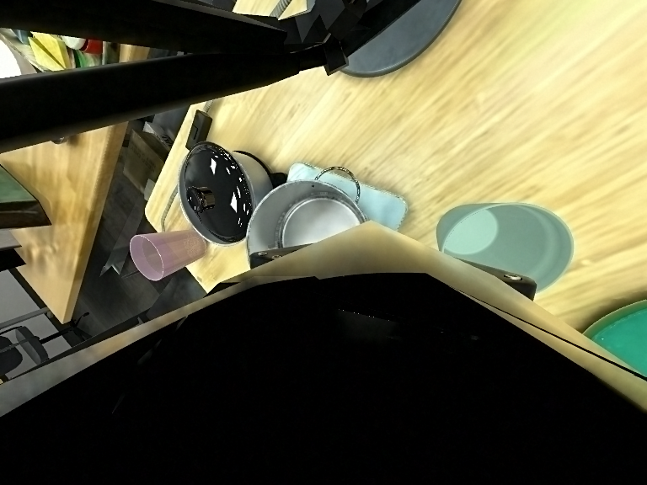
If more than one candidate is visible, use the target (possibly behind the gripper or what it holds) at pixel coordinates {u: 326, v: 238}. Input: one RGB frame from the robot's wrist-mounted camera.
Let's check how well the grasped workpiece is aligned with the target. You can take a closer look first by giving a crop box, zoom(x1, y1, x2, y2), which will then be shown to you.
zoom(180, 80, 470, 370)
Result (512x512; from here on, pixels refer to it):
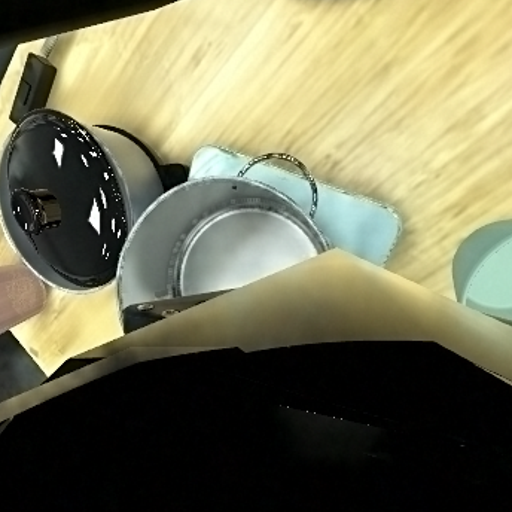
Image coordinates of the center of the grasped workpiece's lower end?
(249, 285)
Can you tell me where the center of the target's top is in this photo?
(258, 279)
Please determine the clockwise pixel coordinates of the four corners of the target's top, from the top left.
(195, 139), (409, 214), (315, 405), (155, 324)
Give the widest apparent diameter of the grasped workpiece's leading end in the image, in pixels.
158 px
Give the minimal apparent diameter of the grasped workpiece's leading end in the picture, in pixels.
150 px
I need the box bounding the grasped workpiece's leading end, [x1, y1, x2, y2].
[177, 204, 329, 361]
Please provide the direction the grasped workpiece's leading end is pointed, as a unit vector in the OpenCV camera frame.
[0.25, -0.13, 0.96]
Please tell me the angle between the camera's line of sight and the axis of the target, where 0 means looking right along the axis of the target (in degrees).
25 deg
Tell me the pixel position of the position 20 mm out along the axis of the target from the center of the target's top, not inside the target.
(249, 287)
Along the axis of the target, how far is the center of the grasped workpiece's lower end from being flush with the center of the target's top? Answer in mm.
Unclear from this far: probably 2 to 28 mm. A closer look would settle it.
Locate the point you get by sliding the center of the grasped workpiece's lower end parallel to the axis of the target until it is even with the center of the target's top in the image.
(259, 277)
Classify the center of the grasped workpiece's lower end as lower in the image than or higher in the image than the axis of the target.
Higher
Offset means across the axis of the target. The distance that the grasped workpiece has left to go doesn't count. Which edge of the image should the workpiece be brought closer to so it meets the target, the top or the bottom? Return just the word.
bottom
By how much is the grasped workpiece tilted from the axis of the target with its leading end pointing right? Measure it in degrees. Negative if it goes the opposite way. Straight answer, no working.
-5
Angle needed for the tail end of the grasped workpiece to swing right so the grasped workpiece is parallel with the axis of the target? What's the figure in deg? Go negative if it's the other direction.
-5
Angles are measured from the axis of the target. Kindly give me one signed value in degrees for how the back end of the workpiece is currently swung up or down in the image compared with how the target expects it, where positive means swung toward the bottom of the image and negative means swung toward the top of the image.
-9°
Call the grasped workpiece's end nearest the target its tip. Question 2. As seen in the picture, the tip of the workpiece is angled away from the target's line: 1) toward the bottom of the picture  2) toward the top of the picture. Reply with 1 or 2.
1
